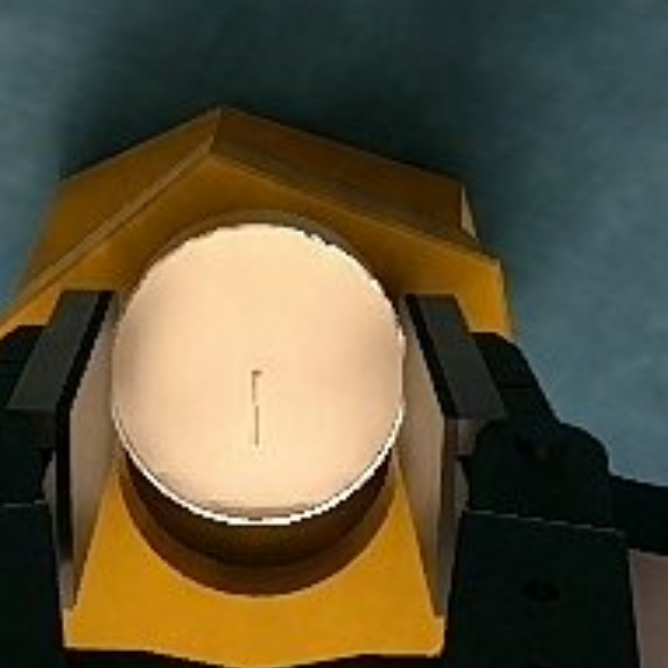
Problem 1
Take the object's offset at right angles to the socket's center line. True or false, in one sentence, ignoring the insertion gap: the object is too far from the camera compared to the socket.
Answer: False, it is not too far from the camera.

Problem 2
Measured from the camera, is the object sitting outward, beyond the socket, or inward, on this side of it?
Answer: Inward
